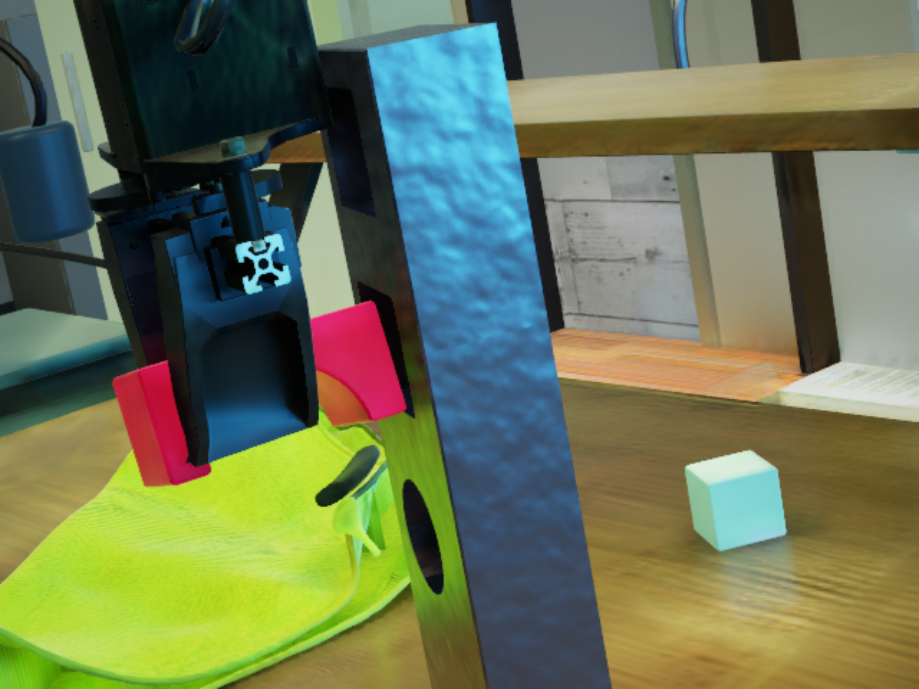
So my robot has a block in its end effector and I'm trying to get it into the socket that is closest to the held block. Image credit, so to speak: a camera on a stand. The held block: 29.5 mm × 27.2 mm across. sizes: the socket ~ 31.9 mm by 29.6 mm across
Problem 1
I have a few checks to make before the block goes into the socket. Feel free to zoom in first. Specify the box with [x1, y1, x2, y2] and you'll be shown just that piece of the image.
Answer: [60, 120, 490, 550]
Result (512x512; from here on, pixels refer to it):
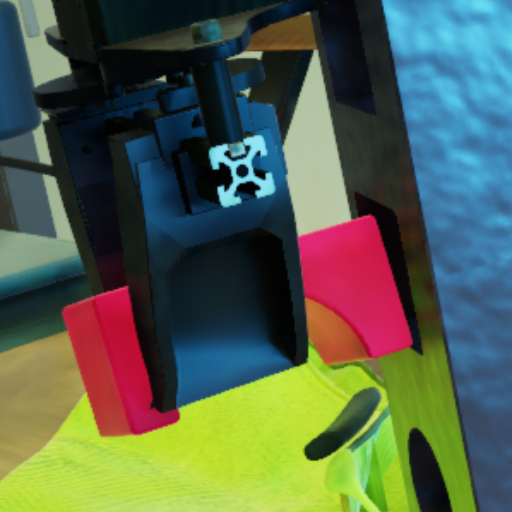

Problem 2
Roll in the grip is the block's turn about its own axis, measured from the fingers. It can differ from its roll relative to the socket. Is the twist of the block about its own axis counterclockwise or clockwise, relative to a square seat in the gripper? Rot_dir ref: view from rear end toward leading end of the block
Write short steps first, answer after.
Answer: Across its leading end, its midline runs from (350, 221) to (389, 349)
Square in the fingers, that would run from (356, 221) to (383, 348)
So it's rolled about 13° counterclockwise
Answer: Counterclockwise

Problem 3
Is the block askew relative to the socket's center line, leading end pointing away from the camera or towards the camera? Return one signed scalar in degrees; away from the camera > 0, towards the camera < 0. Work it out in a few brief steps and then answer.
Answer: If it were straight, the block would be seen about 77° from end-on
It's seen about 70° from end-on
Its rear end leans 77 - 70 = 7° towards the camera, so its leading end points away from the camera
Answer: 7

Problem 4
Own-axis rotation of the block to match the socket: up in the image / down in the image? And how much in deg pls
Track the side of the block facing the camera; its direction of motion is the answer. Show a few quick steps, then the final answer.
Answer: Across its leading end, its midline runs from (350, 221) to (389, 349)
Matched to the socket, that would run from (356, 221) to (384, 349)
So it's rolled about 13° up in the image
Answer: Down, 13°

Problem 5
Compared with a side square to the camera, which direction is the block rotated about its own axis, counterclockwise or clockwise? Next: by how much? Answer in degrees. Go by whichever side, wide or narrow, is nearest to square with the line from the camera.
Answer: Clockwise, 1°

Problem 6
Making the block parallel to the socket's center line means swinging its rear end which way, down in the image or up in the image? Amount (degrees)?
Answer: Up, 3°

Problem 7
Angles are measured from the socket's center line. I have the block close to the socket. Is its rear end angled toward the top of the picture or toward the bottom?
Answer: Bottom

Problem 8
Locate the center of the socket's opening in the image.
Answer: (387, 271)

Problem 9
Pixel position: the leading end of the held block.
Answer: (370, 285)

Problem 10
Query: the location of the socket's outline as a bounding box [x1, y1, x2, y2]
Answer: [353, 190, 424, 357]

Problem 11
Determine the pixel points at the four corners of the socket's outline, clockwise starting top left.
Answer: (353, 190), (395, 212), (424, 357), (380, 326)

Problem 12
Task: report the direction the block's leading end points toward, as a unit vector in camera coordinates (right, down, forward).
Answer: [0.88, -0.27, 0.39]

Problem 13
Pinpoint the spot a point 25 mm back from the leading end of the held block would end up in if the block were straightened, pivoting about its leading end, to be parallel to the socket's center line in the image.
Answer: (251, 315)

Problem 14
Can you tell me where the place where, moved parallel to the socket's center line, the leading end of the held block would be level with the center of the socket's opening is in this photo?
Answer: (386, 281)
